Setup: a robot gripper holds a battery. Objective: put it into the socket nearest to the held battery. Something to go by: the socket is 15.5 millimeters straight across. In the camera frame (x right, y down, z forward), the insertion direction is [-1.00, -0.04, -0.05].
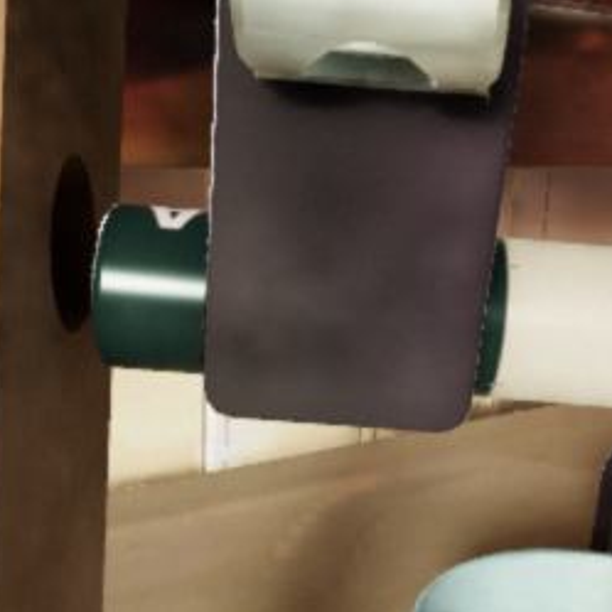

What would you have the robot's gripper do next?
Swing the battery's back end 2.1 deg toward the top of the picture, pivoting on its leading end. Move the battery 3 mm toward the top of the picture and 2 mm further from the camera. Then guide it straight in.
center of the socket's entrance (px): (75, 245)
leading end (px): (102, 284)
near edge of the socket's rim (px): (50, 242)
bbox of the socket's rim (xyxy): [50, 154, 95, 334]
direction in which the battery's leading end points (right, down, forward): [-0.99, -0.08, -0.06]
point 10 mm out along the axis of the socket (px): (190, 251)
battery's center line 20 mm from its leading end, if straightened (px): (333, 295)
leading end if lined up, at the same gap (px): (107, 247)
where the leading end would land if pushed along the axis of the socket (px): (69, 283)
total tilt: 2.1 deg
